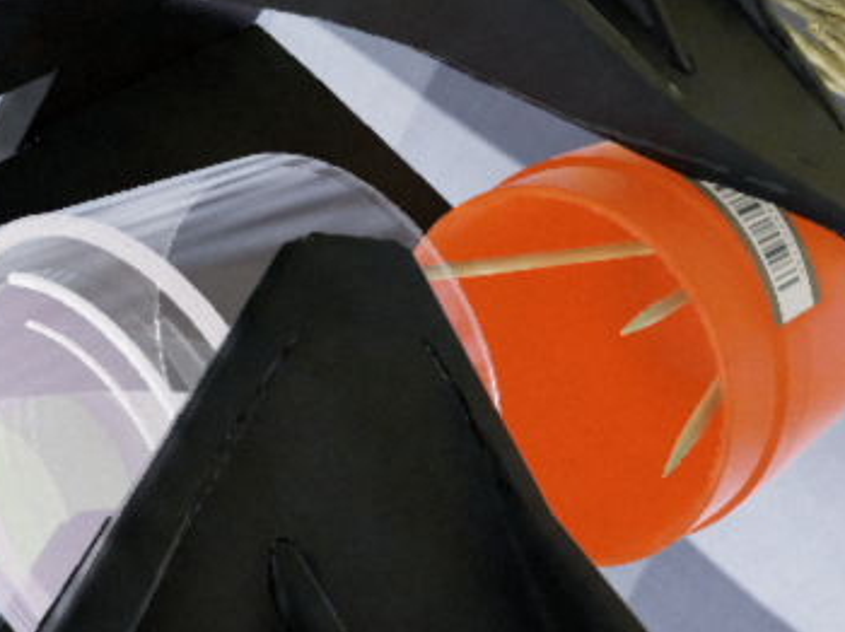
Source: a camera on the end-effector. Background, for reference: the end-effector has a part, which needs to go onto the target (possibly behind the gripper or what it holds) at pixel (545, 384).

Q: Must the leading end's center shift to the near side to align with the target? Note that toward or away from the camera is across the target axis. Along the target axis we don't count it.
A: yes

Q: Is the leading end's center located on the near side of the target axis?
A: no

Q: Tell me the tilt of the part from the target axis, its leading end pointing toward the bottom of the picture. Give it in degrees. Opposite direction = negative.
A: -1
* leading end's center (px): [312, 383]
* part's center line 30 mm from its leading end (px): [88, 491]
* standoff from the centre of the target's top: 24.7 mm
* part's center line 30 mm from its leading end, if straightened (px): [85, 484]
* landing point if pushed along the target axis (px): [457, 319]
